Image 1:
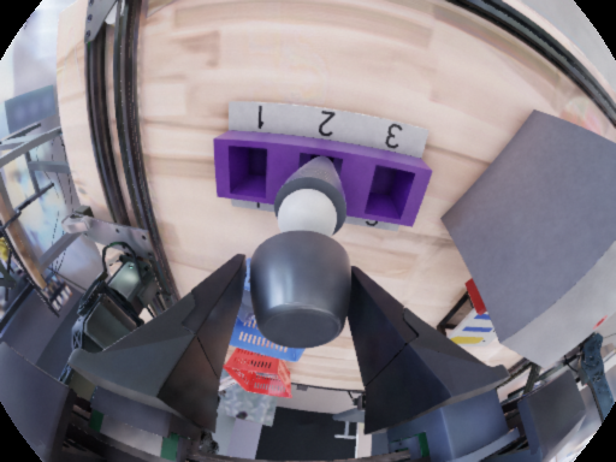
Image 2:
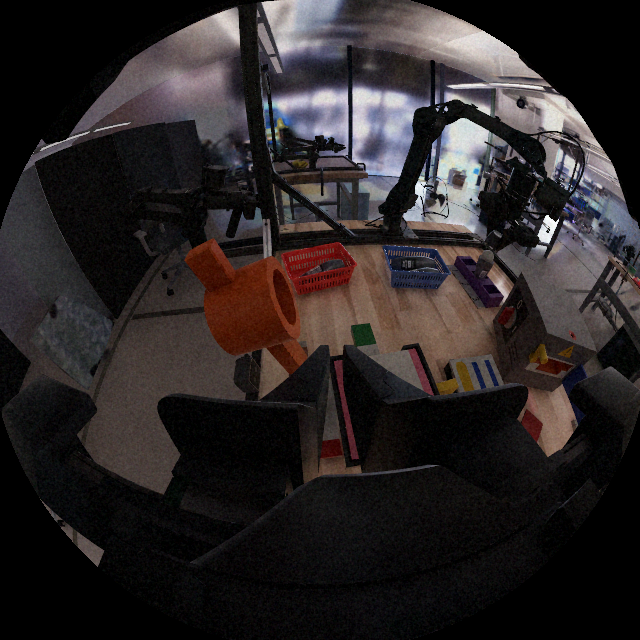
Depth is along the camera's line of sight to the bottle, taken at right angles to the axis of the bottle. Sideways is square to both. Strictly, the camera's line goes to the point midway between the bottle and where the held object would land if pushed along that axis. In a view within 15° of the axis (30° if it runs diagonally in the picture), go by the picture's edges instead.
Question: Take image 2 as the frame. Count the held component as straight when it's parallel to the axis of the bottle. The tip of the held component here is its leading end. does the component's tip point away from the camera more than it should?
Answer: yes
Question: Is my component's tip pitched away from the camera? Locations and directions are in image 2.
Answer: Yes.
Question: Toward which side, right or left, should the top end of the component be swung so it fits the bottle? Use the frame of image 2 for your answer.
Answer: left
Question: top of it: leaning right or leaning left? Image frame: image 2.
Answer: right
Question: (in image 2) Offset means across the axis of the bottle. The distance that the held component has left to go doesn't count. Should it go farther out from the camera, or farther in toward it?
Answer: Farther out from the camera, 3.4 mm.
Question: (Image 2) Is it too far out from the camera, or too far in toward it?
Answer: Too far in toward the camera, 3.4 mm.
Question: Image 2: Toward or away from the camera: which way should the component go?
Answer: Away from the camera
